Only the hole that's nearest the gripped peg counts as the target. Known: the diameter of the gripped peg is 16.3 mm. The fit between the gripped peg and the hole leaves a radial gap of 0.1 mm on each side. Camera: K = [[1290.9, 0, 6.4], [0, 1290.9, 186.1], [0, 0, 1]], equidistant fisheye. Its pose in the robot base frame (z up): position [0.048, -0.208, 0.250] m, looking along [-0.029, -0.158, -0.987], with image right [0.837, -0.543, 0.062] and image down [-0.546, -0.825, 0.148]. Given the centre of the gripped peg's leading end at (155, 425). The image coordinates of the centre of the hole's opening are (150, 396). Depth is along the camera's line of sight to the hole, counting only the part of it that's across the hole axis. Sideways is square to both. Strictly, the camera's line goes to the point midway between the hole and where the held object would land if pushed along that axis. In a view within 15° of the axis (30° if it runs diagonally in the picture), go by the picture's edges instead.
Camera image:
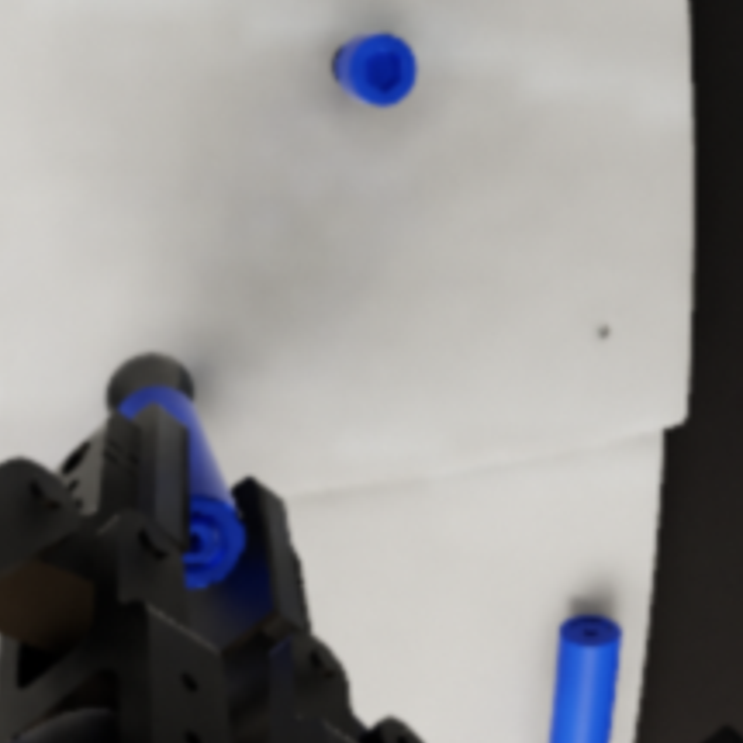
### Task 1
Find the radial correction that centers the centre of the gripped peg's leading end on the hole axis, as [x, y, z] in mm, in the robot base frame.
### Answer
[2.1, 4.8, 0.0]

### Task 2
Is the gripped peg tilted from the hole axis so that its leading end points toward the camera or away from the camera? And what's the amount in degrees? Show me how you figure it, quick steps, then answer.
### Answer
If it were straight, the gripped peg would be seen about 22° from end-on
It's seen about 23° from end-on
Its tail end leans 23 - 22 = 1° away from the camera, so its leading end points toward the camera
=> toward, 1°

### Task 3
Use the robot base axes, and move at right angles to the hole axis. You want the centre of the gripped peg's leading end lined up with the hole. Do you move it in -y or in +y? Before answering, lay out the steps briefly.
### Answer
Move right ≈ 1.7 mm, along [1.00, -0.08, 0.00]
Move away from the camera ≈ -4.9 mm, along [-0.08, -1.00, 0.00]
y: 1.7 × -0.08 + -4.9 × -1.0 = 4.8 mm
=> +y

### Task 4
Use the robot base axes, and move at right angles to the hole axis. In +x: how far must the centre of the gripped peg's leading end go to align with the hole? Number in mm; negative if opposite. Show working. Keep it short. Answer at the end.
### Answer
Move right ≈ 1.7 mm, along [1.00, -0.08, 0.00]
Move away from the camera ≈ -4.9 mm, along [-0.08, -1.00, 0.00]
x: 1.7 × 1.0 + -4.9 × -0.08 = 2.1 mm
=> 2.1

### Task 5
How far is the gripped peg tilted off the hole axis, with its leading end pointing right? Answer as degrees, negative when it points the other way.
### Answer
4

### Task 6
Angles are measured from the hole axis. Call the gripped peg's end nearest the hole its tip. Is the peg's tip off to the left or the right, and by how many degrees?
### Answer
The right, 4°

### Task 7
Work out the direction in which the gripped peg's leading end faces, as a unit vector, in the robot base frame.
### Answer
[0.07, 0.02, -1.00]

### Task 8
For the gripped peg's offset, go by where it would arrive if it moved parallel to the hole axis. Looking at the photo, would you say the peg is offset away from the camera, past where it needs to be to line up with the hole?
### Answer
Yes

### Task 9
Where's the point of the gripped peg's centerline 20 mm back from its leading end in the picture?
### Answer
(169, 468)

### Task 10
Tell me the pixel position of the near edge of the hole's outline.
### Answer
(130, 359)

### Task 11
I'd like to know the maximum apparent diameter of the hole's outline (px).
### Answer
89 px

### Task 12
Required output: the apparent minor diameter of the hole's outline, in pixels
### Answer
82 px

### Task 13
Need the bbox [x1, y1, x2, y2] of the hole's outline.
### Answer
[106, 353, 194, 438]

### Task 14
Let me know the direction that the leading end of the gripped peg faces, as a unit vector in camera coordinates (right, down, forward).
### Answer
[-0.01, -0.20, 0.98]

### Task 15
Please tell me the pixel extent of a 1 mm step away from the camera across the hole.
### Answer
4.9

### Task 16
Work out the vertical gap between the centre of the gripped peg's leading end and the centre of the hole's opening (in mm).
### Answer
2.1 mm

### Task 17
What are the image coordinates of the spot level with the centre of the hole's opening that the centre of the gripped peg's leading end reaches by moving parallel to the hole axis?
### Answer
(153, 421)

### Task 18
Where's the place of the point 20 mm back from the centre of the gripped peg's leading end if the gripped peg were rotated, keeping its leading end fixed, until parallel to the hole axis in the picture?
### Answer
(175, 462)
